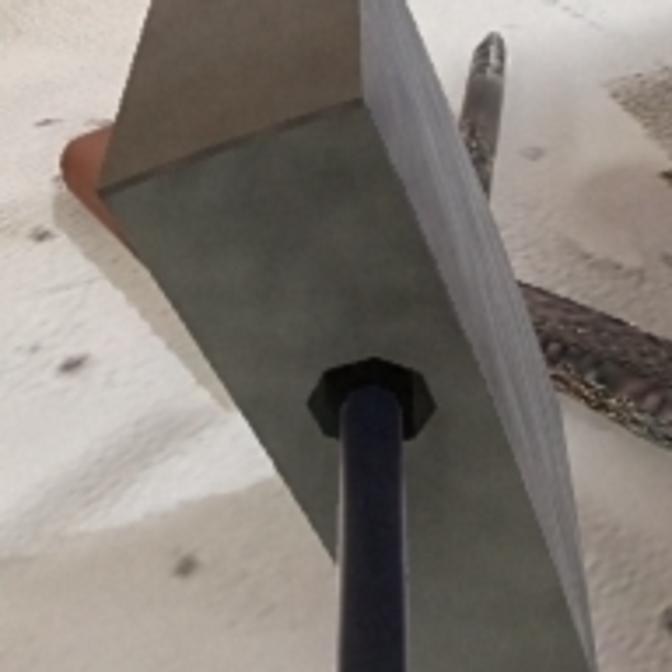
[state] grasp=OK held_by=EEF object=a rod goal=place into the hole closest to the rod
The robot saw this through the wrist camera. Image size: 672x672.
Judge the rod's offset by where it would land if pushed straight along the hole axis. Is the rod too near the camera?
Yes

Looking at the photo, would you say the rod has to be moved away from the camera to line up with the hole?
Yes

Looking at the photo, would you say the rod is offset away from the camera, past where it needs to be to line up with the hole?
No

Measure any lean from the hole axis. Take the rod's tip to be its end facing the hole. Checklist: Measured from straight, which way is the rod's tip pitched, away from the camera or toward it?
The tip is pitched 7° away from the camera.

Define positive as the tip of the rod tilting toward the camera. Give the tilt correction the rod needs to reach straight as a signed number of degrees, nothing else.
7
